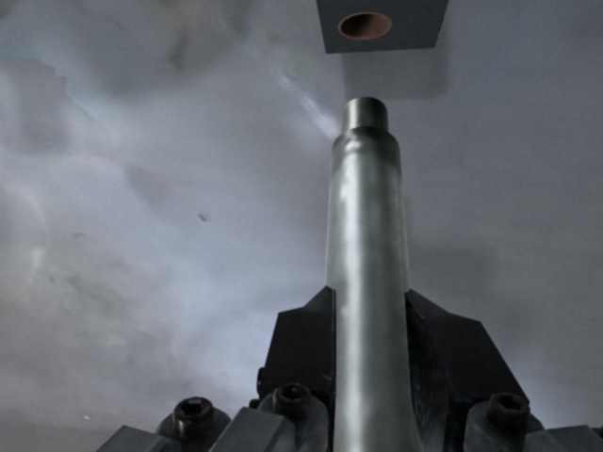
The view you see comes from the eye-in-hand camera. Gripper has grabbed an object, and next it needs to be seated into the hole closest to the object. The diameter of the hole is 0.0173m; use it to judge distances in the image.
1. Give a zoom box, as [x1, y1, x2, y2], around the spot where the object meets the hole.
[240, 0, 540, 300]
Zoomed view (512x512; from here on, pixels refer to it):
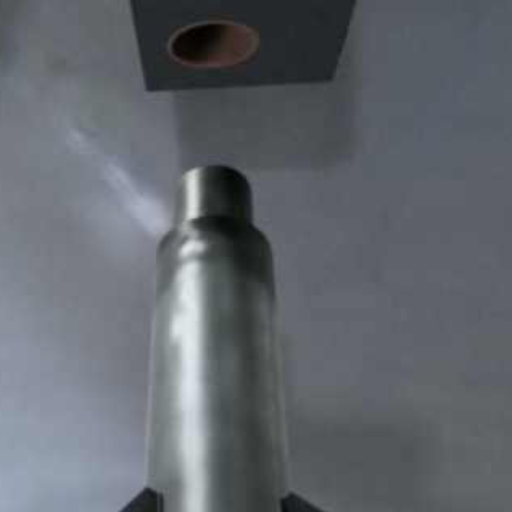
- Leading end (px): [212, 196]
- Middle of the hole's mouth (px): [212, 45]
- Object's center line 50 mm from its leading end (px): [215, 384]
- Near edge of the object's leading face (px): [212, 164]
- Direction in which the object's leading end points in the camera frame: [0.07, -0.80, 0.60]
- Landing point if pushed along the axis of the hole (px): [211, 49]
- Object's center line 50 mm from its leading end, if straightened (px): [213, 433]
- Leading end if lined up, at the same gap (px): [213, 194]
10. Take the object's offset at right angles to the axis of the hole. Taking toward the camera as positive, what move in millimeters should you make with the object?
1.5 mm
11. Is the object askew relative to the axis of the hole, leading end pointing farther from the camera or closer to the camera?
Farther
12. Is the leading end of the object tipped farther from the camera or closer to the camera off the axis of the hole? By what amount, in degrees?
Farther, 31°
